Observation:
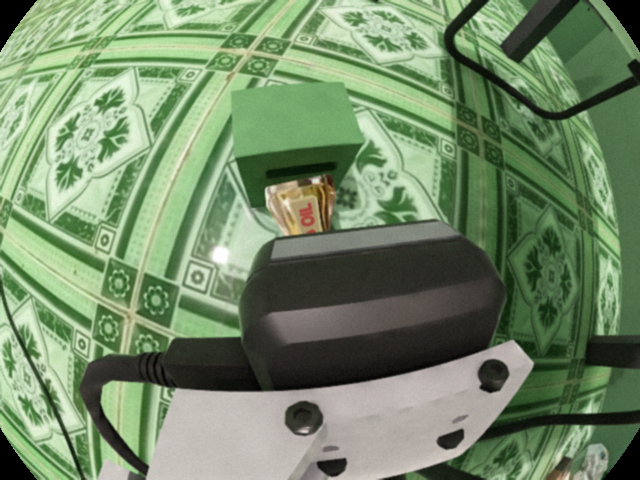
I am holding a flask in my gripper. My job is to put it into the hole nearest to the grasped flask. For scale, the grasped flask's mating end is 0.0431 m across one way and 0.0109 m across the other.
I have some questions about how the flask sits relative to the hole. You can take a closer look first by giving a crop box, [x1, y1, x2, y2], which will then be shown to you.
[220, 120, 350, 250]
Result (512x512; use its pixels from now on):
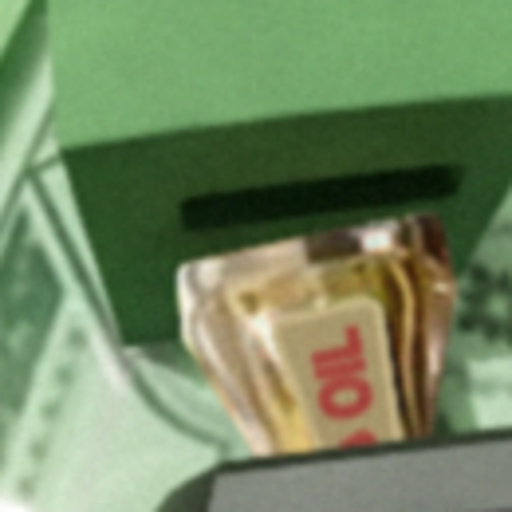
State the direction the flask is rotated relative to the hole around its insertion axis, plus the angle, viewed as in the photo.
counterclockwise, 9.8°
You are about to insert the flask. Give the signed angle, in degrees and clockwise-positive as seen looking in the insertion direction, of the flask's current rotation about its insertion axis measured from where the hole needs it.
-9.8°
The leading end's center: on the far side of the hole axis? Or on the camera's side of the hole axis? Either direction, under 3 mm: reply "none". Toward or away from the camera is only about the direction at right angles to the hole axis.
Far side
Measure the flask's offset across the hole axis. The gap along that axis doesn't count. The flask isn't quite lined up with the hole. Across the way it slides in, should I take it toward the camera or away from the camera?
toward
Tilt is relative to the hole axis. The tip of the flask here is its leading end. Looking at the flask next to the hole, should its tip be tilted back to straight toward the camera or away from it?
Its tip should be tilted back away from the camera.
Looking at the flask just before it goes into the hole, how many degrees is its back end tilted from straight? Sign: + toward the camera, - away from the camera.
-4.2°
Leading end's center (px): [308, 243]
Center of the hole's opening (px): [324, 196]
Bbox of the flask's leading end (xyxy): [173, 205, 439, 281]
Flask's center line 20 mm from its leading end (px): [333, 363]
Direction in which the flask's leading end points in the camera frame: [-0.21, -0.97, 0.09]
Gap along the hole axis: 4.8 mm
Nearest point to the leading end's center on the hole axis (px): [329, 224]
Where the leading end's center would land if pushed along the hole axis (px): [303, 216]
